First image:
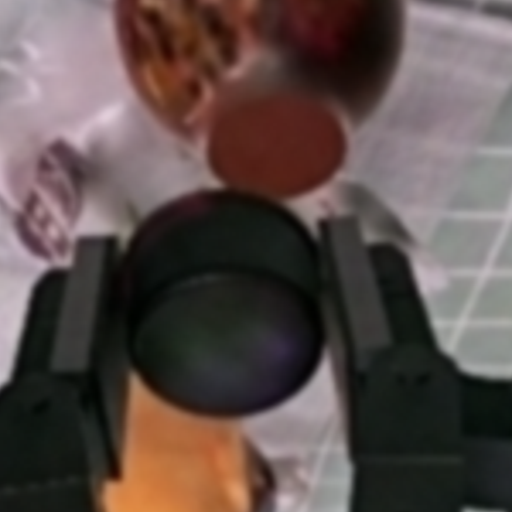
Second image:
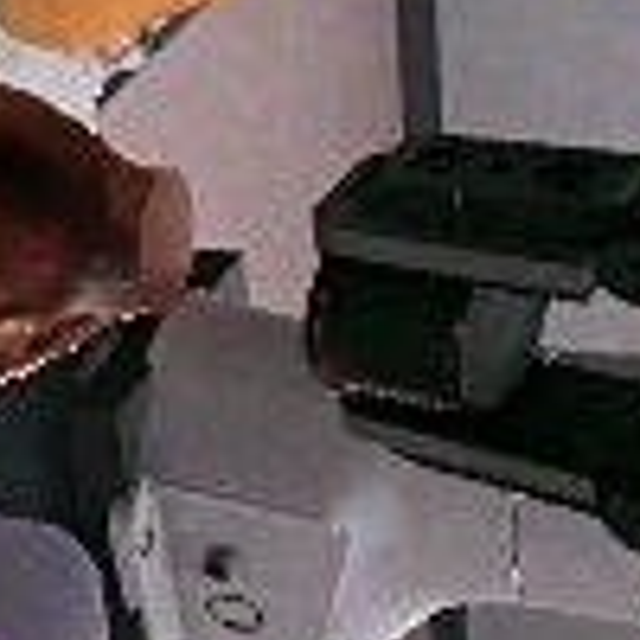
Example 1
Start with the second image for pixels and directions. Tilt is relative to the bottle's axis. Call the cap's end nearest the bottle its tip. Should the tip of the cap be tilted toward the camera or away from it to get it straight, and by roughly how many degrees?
Toward the camera, 11°

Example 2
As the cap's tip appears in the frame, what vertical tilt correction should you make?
Tip tilted down

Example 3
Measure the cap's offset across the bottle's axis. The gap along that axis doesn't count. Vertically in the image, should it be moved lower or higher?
Higher

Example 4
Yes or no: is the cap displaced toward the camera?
No
